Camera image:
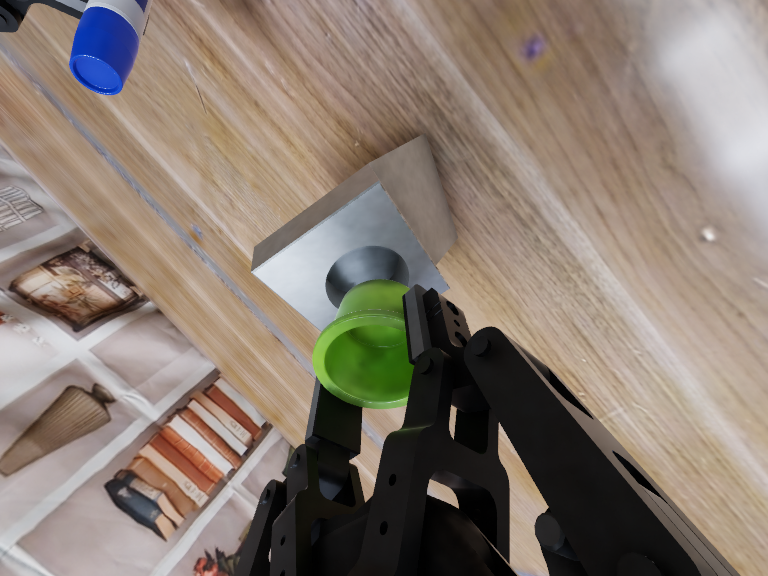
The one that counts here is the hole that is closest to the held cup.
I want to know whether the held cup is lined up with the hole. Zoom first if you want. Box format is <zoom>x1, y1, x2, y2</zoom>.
<zoom>240, 200, 450, 410</zoom>
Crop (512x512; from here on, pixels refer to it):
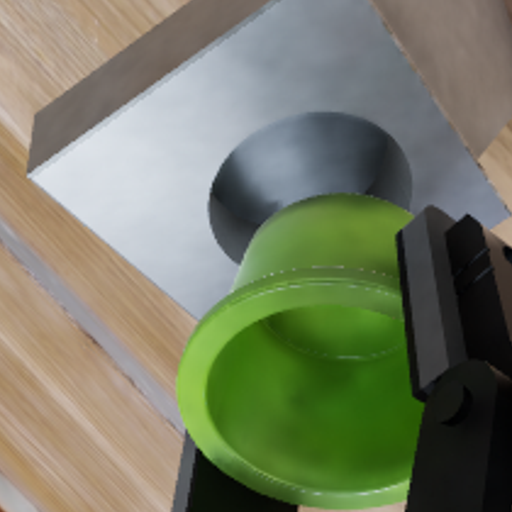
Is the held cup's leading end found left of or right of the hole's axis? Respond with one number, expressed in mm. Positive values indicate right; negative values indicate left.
1.4
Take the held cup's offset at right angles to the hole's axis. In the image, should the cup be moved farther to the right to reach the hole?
No
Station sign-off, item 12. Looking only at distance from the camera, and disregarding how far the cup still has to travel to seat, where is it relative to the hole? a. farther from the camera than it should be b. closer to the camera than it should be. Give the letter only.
a
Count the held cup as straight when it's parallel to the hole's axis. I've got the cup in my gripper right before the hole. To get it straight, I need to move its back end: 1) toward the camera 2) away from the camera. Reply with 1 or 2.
2
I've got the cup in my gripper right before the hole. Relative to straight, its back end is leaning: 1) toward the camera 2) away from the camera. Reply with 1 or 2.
1
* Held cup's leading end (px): (345, 278)
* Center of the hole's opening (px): (312, 202)
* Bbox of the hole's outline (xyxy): [208, 112, 412, 282]
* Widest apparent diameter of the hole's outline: 208 px
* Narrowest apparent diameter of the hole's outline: 166 px
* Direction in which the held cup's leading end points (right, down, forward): [0.05, -0.54, 0.84]
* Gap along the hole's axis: 20.0 mm
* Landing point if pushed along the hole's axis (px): (324, 218)
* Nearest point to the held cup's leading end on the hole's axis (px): (332, 262)
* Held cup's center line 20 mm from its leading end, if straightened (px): (369, 350)
